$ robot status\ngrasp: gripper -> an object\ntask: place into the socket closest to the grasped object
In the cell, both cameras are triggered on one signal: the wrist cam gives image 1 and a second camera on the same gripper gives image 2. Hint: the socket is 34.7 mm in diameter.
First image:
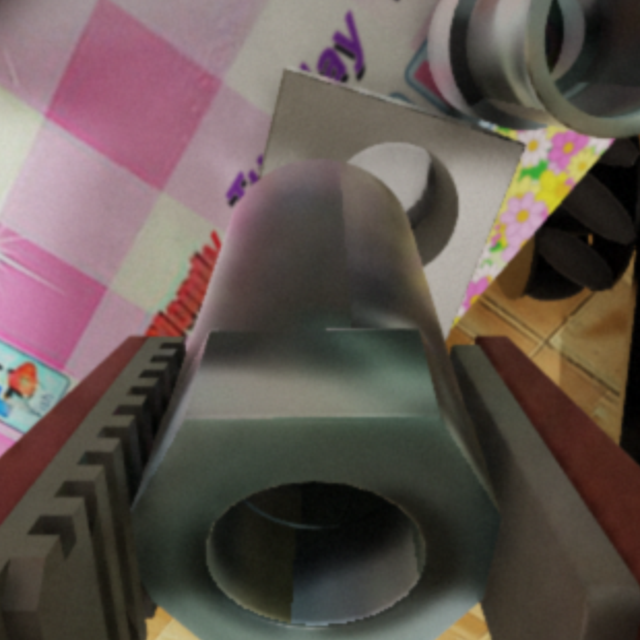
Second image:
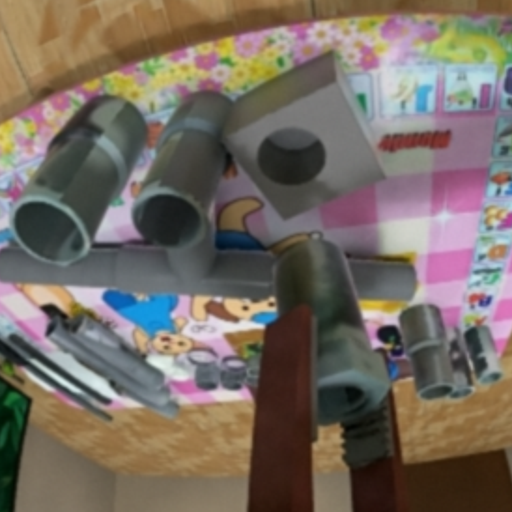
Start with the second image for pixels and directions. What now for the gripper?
Tilt the object's rear end 5.8 degrees to the left and 6.2 degrees away from the viewer, pivoting on its leading end. Shift the object 9 mm to the left and 17 mm toward the viewer. Then push it straight in.
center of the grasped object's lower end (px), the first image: (319, 253)
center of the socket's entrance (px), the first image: (391, 212)
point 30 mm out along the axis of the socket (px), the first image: (404, 242)
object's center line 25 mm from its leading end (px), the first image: (318, 328)
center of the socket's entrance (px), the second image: (291, 157)
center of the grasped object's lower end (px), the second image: (309, 268)
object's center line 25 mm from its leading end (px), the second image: (318, 312)
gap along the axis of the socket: 59 mm
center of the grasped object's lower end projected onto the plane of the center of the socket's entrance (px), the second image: (308, 184)
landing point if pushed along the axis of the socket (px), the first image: (321, 189)
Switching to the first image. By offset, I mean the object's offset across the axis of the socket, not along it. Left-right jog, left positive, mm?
-18 mm
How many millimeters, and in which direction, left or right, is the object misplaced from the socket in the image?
18 mm, left
